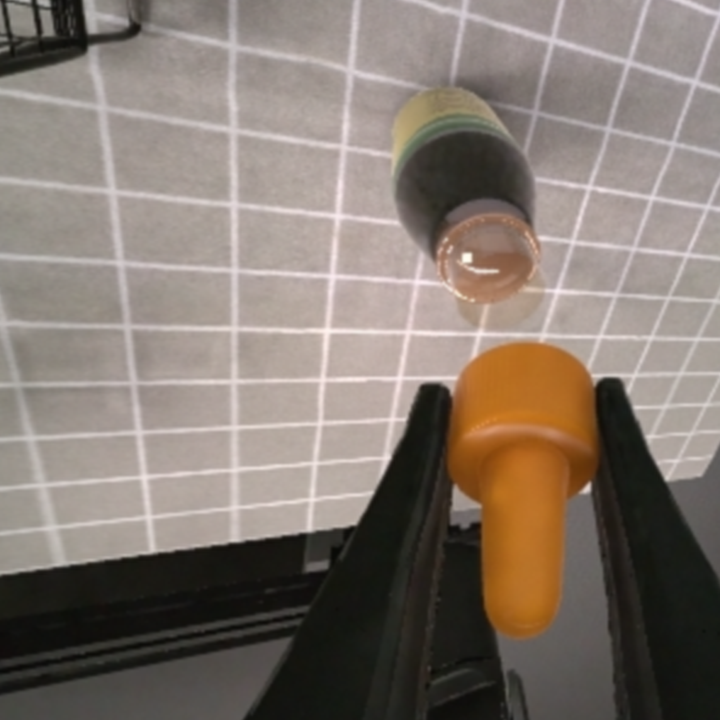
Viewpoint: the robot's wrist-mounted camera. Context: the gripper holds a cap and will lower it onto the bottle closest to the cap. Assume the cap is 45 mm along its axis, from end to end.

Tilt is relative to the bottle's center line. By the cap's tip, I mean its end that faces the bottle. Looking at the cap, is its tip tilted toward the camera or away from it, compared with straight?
away
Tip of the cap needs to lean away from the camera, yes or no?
No
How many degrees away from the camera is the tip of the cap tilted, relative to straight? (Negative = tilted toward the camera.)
4°
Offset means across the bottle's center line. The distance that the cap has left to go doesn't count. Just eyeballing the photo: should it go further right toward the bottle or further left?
It should go further right.
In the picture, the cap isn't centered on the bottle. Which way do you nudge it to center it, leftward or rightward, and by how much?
Rightward, 2 mm
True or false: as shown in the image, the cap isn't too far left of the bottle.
False
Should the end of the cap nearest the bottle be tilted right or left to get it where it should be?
left
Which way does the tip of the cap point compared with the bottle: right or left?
Right
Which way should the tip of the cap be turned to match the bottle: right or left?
Left
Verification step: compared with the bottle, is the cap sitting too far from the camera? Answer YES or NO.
YES
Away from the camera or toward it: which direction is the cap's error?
Away from the camera.
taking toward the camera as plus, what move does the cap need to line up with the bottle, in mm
+7 mm
